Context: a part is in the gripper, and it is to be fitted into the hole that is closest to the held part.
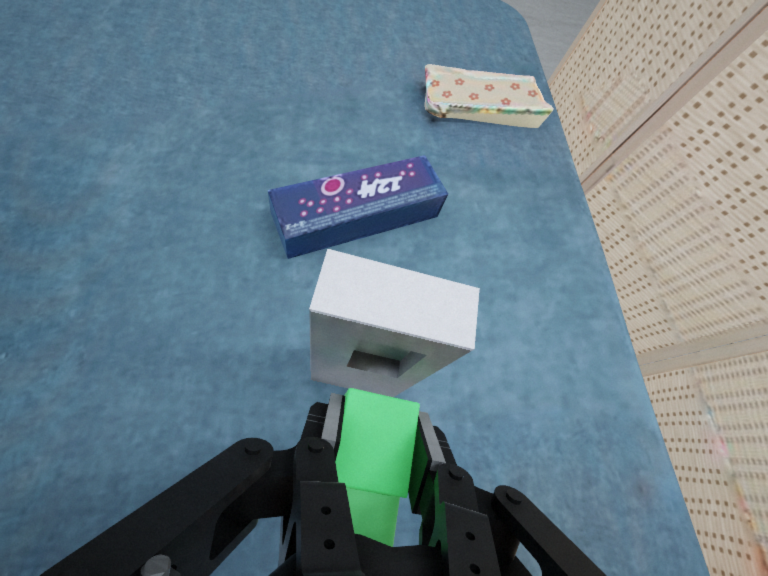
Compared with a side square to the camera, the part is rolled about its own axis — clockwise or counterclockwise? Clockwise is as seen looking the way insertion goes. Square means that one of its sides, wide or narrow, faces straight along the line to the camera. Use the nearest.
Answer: Clockwise
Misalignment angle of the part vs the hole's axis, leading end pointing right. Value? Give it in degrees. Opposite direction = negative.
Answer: 0
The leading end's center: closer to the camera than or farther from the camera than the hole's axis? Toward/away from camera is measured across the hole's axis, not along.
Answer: Closer
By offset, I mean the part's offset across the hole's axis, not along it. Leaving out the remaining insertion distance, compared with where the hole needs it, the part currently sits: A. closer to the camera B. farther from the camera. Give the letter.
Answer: A
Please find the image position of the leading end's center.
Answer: [373, 403]
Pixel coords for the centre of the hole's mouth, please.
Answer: [381, 361]
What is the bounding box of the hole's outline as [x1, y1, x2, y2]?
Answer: [346, 338, 427, 378]
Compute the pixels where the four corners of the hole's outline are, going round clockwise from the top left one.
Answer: [358, 338], [427, 354], [397, 378], [346, 366]
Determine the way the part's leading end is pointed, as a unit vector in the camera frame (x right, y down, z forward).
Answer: [0.18, -0.88, 0.43]
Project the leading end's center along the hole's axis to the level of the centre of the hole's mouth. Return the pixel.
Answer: [381, 359]
